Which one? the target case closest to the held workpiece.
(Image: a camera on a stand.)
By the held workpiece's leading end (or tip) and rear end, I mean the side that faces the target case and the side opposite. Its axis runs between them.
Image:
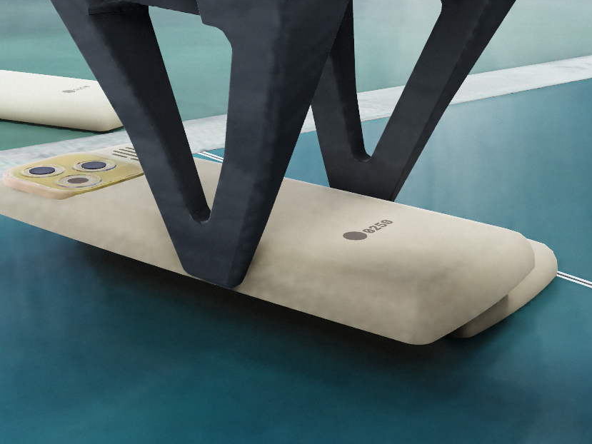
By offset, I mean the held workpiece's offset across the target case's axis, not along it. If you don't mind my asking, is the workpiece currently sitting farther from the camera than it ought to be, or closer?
closer
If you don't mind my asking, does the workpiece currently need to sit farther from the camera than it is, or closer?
farther
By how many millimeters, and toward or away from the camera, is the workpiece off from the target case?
30.7 mm toward the camera.
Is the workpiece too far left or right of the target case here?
left
